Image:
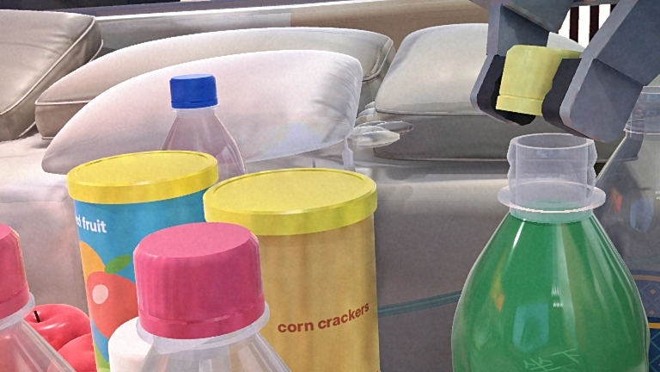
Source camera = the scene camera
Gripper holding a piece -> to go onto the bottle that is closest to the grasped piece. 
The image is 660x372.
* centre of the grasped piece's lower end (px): (547, 116)
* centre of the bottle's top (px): (551, 140)
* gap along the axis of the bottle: 9.0 mm
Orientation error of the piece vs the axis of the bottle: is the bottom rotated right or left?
left
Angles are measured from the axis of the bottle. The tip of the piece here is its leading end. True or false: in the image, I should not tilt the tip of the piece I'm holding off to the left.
True
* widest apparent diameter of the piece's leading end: 106 px
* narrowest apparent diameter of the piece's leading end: 1 px
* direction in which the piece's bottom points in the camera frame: [-0.15, 0.98, 0.13]
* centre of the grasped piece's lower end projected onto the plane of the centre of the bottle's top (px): (547, 145)
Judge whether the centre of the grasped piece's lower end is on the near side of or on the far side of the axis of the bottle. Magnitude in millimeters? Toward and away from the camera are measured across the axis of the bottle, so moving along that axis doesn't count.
7.6 mm to the near side
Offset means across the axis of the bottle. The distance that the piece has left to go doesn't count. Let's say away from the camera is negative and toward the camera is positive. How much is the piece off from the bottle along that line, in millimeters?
+7.6 mm
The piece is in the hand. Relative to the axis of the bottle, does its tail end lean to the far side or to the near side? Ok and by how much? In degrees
10° to the far side
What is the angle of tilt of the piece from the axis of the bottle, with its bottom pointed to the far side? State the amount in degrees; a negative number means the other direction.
-10
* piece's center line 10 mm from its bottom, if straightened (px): (548, 83)
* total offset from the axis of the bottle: 7.8 mm
